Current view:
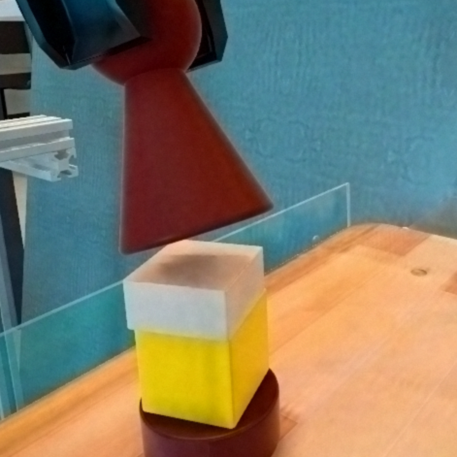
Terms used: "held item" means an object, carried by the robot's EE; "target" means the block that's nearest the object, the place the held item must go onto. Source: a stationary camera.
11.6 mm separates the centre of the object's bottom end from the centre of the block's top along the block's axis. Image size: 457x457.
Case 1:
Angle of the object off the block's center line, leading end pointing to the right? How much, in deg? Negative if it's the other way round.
+12
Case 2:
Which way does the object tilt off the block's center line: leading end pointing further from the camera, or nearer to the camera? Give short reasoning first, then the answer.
If it were straight, the object would be seen about 69° from end-on
It's seen about 89° from end-on
Its top leans 89 - 69 = 20° further from the camera, so its leading end points nearer to the camera
Final answer: nearer
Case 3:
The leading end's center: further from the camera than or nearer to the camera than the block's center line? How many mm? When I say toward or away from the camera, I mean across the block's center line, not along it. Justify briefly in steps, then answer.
Leading end at [200, 232], block at [197, 261]
Gap along the axis ≈ 11.6 mm
Pushed straight on, it lands at [203, 275]
Its miss has a component of 13.9 px nearer to the camera
Scale that way ≈ 1.59 px/mm
Offset = 13.9 / 1.59 = 8.7 mm
Final answer: 8.7 mm nearer
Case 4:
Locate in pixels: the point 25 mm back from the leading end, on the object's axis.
[173, 138]
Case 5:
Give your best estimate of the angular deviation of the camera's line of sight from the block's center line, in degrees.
66
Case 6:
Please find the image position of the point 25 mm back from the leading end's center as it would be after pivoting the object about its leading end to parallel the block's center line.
[194, 135]
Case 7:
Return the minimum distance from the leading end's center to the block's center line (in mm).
8.9
